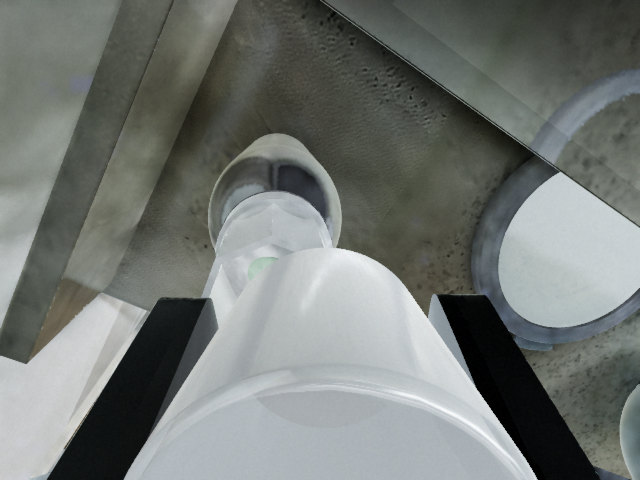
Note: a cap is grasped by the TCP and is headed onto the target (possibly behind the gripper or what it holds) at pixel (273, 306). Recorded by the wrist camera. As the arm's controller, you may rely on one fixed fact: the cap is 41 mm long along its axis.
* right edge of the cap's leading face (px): (423, 337)
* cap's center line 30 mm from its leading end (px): (326, 473)
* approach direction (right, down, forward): [-0.10, -0.32, 0.94]
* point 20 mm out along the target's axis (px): (271, 371)
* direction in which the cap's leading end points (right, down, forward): [0.01, -0.15, 0.99]
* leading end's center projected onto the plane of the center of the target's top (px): (319, 316)

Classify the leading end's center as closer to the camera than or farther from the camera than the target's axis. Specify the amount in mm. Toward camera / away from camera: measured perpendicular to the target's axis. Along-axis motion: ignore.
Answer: farther, 3.3 mm

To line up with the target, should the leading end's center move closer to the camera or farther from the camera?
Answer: closer

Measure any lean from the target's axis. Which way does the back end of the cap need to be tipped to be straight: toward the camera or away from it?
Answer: The back end needs to be tipped away from the camera.

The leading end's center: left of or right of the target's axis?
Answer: right

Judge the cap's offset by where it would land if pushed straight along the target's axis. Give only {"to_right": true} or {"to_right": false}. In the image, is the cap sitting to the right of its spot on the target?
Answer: {"to_right": true}

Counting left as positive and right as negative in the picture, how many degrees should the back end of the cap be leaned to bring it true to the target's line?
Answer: -6°
